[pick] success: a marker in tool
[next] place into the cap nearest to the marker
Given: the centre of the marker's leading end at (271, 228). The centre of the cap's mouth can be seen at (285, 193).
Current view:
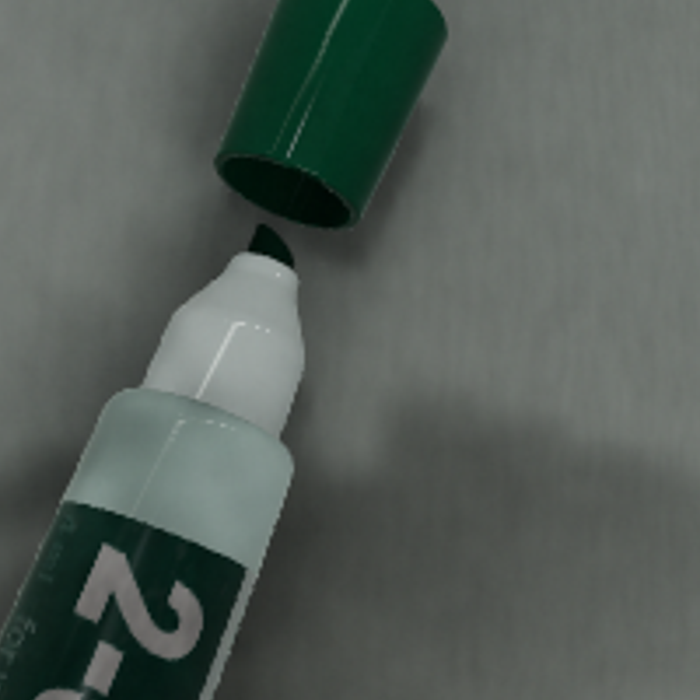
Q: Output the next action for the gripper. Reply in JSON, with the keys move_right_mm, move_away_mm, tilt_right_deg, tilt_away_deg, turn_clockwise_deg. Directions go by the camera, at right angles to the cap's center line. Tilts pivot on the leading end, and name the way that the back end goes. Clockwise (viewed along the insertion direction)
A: {"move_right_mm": -0.1, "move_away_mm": -2.6, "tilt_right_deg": -3, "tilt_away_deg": 9, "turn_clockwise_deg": 0}

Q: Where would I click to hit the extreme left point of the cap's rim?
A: (221, 165)

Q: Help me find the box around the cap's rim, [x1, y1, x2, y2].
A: [222, 157, 349, 226]

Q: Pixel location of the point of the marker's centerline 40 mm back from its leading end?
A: (118, 607)

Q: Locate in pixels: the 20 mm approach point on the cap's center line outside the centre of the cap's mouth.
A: (201, 376)

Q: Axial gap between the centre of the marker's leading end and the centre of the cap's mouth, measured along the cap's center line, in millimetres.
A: 3.1 mm

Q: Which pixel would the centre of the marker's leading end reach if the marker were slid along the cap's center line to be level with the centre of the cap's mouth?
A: (282, 202)
